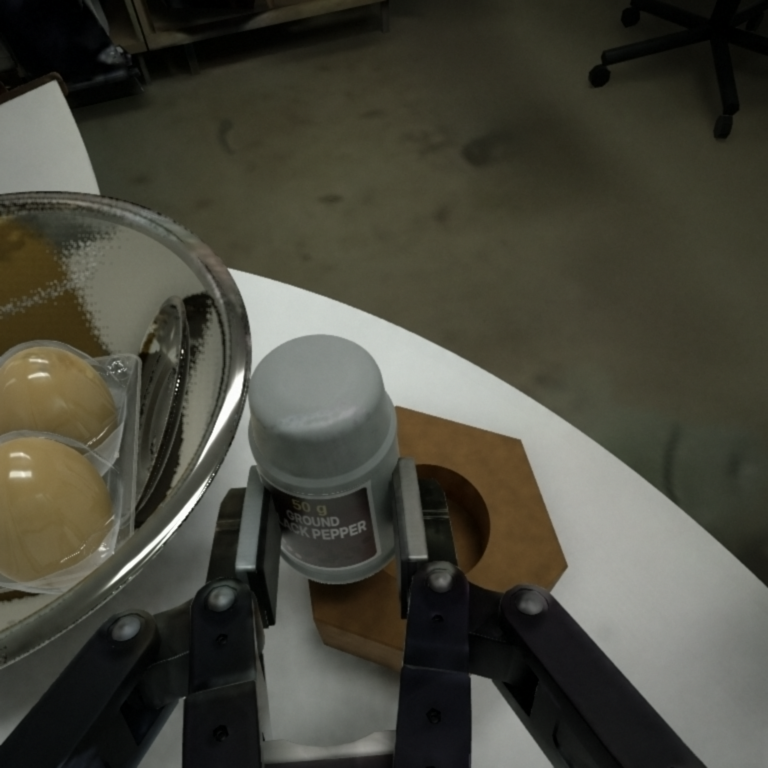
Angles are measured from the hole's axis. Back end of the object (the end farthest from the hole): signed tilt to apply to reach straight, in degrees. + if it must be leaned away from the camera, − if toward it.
-4°

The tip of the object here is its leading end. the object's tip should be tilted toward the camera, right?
no

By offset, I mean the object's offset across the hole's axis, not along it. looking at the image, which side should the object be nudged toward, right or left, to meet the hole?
right

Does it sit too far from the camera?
No.

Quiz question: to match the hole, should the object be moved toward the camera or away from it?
Away from it

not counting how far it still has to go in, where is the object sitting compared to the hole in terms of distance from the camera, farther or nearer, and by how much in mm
nearer, 6.9 mm
